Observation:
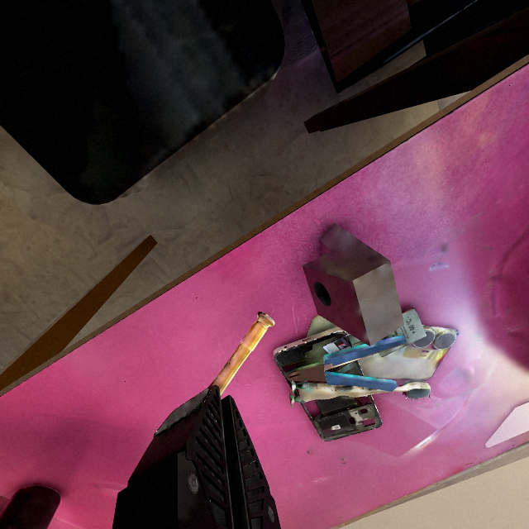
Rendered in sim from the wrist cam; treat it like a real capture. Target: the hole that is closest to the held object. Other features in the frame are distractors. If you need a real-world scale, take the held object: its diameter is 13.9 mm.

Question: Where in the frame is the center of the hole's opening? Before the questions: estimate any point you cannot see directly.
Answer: (322, 293)
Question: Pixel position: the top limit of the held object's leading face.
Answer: (258, 310)
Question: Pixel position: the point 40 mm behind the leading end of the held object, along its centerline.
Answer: (228, 371)
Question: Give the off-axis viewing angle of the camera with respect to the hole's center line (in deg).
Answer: 66.2°
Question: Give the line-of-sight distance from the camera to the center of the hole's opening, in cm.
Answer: 16.3 cm
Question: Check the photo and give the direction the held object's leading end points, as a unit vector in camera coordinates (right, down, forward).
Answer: [0.56, -0.70, 0.43]
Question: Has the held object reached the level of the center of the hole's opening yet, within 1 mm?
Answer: No
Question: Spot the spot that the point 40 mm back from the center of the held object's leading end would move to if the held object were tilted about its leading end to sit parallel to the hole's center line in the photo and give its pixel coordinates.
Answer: (209, 346)
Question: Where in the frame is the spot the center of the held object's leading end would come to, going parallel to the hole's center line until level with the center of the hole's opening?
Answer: (313, 292)
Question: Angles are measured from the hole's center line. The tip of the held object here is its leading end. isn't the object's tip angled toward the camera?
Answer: no
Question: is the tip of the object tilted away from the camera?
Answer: yes
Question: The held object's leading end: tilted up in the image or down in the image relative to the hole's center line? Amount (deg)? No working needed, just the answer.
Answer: Up, 26.4°
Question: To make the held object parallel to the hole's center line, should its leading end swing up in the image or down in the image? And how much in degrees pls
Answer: Down, 26.4°
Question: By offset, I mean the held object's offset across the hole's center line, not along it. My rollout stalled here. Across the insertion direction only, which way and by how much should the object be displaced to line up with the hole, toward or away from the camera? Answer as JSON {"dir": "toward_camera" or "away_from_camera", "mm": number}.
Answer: {"dir": "toward_camera", "mm": 11.8}
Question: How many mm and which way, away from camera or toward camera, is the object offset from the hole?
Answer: 11.8 mm away from the camera.
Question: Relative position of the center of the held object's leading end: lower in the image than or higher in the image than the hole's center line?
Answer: Higher
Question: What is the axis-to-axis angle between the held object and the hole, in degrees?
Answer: 27.4°
